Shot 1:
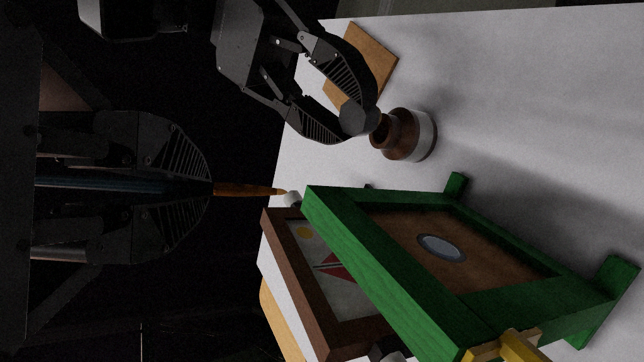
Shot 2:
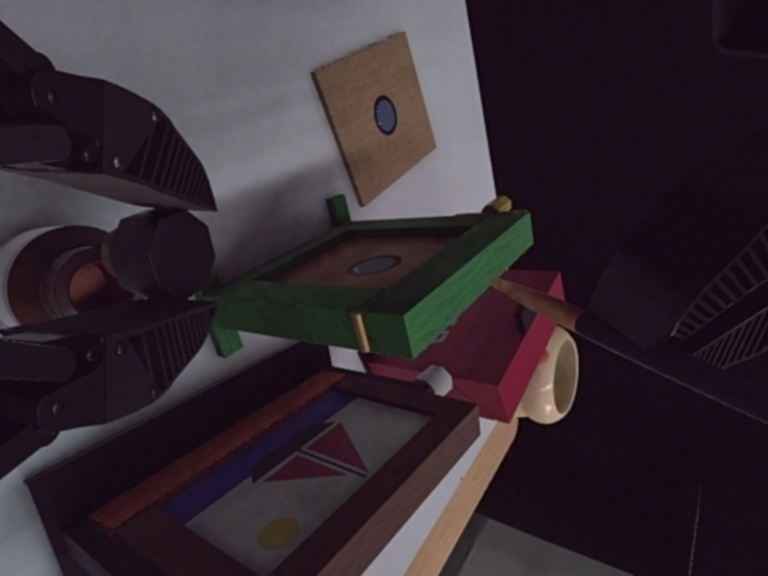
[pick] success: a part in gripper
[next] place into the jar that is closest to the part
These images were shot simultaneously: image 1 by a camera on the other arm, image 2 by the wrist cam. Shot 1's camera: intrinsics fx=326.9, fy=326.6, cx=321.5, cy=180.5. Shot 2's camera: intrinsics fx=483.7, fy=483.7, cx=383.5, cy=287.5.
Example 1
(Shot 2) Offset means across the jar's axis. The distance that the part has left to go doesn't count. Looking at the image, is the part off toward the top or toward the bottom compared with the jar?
It's off toward the top of the image.
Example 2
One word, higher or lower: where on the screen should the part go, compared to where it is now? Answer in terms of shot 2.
lower
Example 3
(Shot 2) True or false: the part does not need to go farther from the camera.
False
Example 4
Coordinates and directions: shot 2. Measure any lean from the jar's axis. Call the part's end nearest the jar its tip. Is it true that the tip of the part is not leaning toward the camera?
No
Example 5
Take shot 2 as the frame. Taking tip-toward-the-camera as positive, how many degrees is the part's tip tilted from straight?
17 degrees
